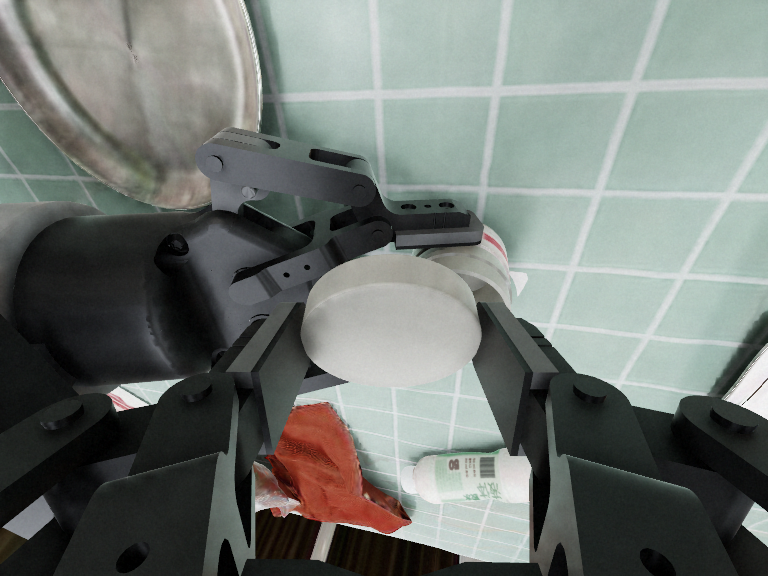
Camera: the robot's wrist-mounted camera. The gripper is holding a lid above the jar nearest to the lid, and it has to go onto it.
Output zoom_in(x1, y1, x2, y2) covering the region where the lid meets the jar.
zoom_in(260, 10, 710, 460)
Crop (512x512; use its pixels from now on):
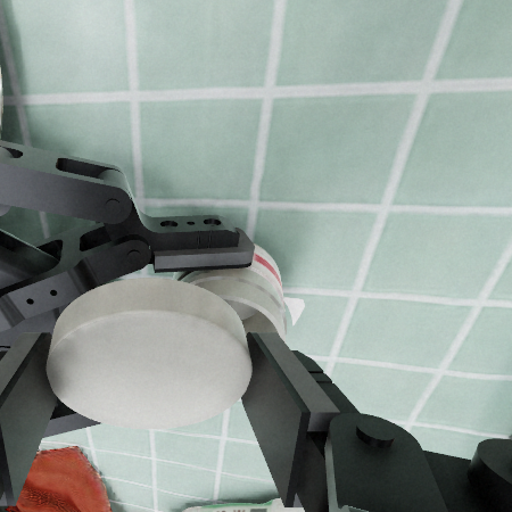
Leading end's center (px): [148, 348]
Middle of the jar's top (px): [220, 346]
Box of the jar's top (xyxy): [159, 294, 286, 390]
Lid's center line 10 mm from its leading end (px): [148, 378]
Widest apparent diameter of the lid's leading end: 191 px
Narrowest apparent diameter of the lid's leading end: 121 px
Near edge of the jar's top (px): [232, 295]
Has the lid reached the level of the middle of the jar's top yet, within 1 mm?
No
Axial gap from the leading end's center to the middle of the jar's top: 31 mm
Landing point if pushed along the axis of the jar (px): [166, 290]
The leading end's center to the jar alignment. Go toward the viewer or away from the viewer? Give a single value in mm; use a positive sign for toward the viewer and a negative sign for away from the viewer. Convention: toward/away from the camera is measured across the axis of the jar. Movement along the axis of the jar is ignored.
-21
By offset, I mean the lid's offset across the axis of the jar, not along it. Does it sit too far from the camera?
No.
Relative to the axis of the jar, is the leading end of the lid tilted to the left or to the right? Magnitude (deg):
12 degrees left
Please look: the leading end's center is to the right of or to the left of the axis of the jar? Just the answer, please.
Left
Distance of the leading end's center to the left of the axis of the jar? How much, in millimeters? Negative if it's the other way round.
+22
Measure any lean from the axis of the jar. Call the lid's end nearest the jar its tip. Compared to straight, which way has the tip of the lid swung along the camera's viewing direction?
Toward the camera
